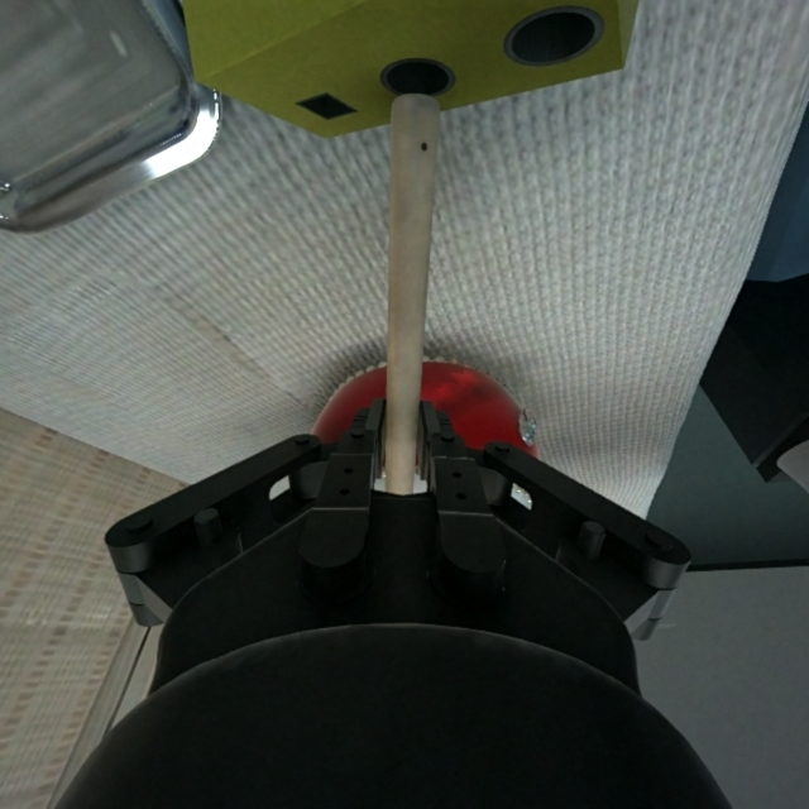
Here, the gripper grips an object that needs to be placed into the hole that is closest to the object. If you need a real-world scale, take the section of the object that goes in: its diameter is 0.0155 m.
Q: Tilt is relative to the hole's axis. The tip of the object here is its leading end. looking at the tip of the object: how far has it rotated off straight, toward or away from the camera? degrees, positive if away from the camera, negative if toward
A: -6°

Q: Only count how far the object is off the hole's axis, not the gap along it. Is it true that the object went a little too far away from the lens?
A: Yes
